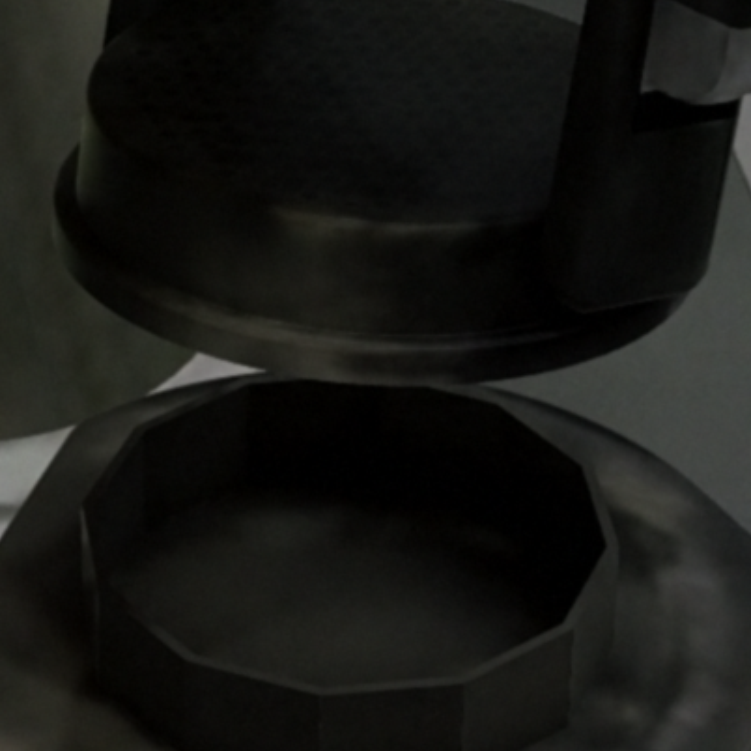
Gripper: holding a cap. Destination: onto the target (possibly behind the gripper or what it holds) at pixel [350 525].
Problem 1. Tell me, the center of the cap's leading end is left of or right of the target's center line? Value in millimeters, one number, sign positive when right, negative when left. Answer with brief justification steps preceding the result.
Leading end at [376, 240], target at [350, 525]
Gap along the axis ≈ 38.7 mm
Pushed straight on, it lands at [368, 509]
Its miss has a component of 17.4 px right
Scale that way ≈ 8.5 px/mm
Offset = 17.4 / 8.5 = 2.0 mm
Answer: +2.0

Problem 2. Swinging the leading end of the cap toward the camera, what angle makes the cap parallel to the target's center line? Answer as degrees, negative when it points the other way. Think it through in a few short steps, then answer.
Leading end at [376, 240]
10 mm back along its center line: [381, 161]
If it were straight, that would be at [378, 168]
The difference has a component of 7.5 px away from the camera
At about 4.96 px/mm, that's 7.5 / 4.96 = 1.5 mm
Its top leans asin(1.5 / 10) = 9° that way, so its leading end points toward the camera
Answer: -9

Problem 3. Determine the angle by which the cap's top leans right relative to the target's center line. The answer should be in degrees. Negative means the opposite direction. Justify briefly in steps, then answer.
Leading end at [376, 240]
10 mm back along its center line: [381, 161]
If it were straight, that would be at [378, 168]
The difference has a component of 2.4 px right
At about 8.82 px/mm, that's 2.4 / 8.82 = 0.3 mm
Its top leans asin(0.3 / 10) = 2° that way, so its leading end points left
Answer: +2

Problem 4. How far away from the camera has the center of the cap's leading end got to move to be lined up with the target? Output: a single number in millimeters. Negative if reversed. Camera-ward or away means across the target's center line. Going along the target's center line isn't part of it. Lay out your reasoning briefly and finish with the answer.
Leading end at [376, 240], target at [350, 525]
Gap along the axis ≈ 38.7 mm
Pushed straight on, it lands at [368, 509]
Its miss has a component of 16.9 px away from the camera
Scale that way ≈ 5.18 px/mm
Offset = 16.9 / 5.18 = 3.3 mm
Answer: -3.3

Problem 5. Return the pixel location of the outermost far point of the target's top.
[355, 366]

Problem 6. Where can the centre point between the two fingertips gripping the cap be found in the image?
[389, 232]

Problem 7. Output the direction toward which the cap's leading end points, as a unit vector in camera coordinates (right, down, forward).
[-0.06, 0.89, 0.45]

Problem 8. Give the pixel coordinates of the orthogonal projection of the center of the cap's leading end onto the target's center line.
[357, 256]
